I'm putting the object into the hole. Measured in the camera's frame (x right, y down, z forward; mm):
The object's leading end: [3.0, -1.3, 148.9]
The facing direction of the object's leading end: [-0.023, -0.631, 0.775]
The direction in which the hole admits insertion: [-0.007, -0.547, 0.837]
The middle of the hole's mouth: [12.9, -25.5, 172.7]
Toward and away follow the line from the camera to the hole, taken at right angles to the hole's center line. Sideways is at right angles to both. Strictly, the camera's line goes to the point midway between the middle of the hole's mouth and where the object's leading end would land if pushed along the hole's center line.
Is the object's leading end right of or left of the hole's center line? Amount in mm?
11 mm left

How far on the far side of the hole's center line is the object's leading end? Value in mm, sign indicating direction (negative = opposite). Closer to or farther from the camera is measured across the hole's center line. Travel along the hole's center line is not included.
+6

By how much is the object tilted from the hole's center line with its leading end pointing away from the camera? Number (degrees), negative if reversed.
-6
